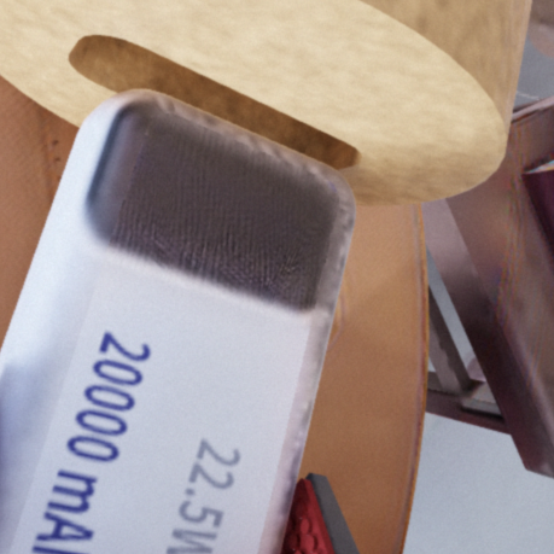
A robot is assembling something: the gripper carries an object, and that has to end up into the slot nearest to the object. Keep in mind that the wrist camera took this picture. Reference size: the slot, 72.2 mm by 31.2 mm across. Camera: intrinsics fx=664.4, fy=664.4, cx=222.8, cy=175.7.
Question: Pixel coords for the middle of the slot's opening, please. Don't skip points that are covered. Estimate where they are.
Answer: (218, 112)
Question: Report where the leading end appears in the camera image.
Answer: (232, 135)
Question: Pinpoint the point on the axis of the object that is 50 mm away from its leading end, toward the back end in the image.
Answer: (176, 334)
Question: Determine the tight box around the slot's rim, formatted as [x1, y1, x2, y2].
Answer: [68, 34, 362, 171]
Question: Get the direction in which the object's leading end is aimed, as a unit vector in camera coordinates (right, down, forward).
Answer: [0.27, -0.93, 0.26]
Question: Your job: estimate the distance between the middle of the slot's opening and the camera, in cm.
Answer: 15.7 cm
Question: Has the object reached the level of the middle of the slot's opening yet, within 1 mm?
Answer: Yes
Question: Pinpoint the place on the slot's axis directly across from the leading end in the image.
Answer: (217, 116)
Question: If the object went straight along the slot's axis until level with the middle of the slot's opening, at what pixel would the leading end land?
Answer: (233, 132)
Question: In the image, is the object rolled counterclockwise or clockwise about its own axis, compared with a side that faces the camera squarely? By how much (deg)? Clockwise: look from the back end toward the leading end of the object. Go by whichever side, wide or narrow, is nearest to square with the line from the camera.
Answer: Clockwise, 22°
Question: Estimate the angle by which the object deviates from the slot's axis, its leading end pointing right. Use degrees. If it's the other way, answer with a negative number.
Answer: -1
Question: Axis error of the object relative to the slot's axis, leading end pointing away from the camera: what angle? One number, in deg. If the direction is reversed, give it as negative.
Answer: 0
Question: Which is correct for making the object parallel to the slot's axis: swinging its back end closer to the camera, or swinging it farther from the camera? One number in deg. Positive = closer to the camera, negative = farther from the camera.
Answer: 0
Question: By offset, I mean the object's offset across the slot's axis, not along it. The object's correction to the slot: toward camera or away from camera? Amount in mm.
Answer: Toward camera, 10 mm.
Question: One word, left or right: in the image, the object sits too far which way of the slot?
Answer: right
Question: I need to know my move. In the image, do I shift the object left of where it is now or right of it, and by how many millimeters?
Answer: Left of it, 5 mm
